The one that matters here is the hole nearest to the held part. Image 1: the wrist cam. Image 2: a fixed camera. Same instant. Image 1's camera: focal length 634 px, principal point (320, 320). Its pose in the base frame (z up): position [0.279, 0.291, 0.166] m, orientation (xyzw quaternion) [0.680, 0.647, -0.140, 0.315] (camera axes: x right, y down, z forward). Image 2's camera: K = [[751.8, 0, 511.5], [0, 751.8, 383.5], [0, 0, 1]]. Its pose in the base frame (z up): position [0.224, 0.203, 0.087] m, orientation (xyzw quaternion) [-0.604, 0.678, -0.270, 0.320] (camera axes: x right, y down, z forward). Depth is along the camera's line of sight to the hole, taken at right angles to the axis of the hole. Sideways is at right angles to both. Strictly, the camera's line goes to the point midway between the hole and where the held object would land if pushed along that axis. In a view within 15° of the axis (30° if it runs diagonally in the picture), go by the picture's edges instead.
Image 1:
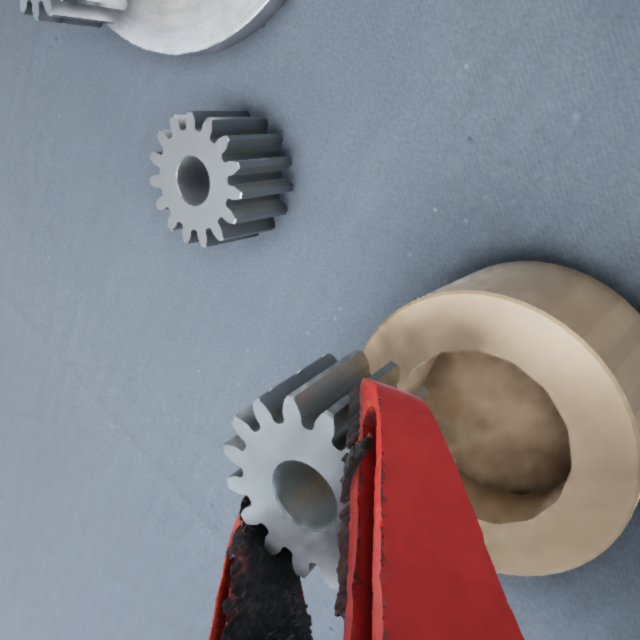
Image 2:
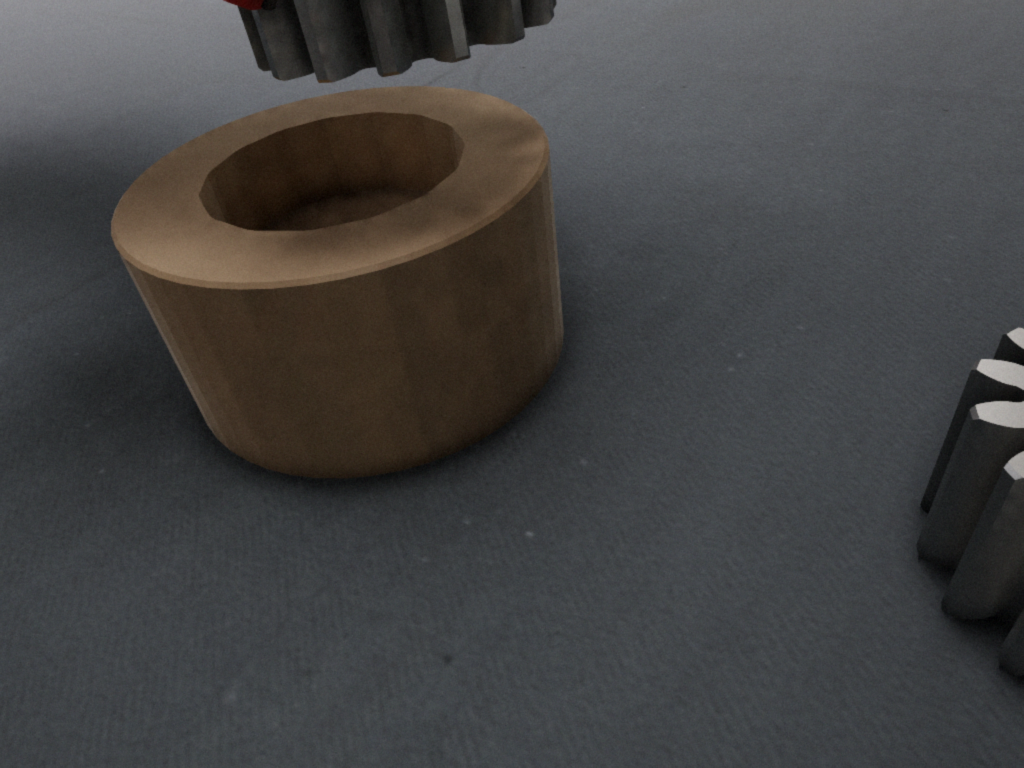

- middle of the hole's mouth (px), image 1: (475, 438)
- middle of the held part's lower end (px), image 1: (368, 437)
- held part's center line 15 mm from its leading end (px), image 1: (332, 470)
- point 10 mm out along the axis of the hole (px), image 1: (457, 455)
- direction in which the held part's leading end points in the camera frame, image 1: [0.56, -0.31, 0.77]
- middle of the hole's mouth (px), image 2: (333, 164)
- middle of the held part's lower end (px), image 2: (408, 35)
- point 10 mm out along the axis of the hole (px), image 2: (316, 103)
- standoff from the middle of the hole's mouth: 19.7 mm
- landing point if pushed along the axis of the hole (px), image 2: (433, 166)
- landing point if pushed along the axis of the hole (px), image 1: (411, 406)
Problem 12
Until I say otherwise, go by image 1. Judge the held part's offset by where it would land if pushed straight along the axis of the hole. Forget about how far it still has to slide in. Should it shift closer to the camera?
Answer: Yes
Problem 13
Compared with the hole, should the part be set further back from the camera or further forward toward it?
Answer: Further forward
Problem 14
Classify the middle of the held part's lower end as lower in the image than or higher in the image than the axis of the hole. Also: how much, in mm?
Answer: higher, 15.3 mm
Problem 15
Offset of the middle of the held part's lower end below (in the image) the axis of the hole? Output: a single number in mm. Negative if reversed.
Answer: -15.3
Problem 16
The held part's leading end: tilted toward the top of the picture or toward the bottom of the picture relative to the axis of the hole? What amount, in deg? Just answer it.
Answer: up, 4.2°
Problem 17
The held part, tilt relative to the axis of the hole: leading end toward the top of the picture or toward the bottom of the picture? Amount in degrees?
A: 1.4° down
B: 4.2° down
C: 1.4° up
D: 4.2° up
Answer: D
